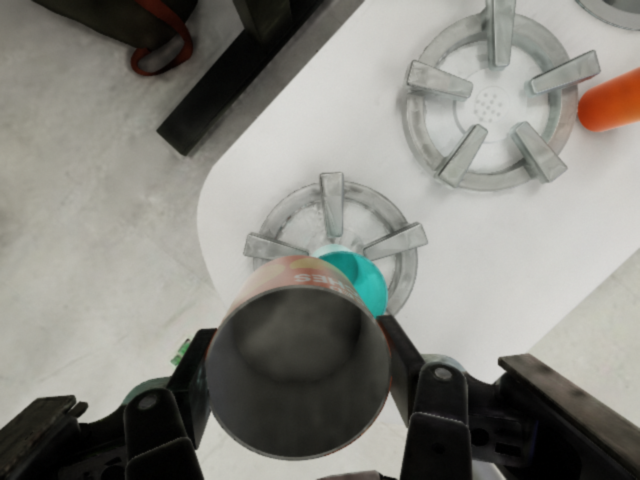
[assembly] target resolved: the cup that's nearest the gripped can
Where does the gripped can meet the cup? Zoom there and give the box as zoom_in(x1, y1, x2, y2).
zoom_in(170, 170, 480, 480)
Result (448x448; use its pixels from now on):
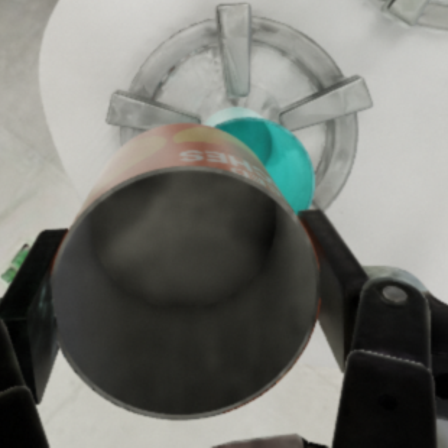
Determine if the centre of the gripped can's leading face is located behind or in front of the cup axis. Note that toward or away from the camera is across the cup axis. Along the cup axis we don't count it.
behind
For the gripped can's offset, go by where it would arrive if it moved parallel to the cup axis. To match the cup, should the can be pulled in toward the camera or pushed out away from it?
Pulled in
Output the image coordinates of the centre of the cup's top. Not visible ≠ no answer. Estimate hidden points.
[248, 184]
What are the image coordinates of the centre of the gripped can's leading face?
[184, 212]
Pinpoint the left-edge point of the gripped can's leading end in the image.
[91, 220]
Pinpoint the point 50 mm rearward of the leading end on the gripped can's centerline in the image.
[187, 286]
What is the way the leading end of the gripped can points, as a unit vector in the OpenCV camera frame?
[-0.08, -0.14, 0.99]
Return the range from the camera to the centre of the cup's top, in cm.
17.3 cm
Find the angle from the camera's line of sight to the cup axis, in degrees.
18 deg
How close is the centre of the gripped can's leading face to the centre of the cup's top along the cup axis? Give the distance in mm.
3.4 mm
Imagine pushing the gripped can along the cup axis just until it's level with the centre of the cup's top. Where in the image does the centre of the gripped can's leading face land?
[185, 209]
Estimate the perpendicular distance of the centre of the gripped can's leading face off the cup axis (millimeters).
24.5 mm
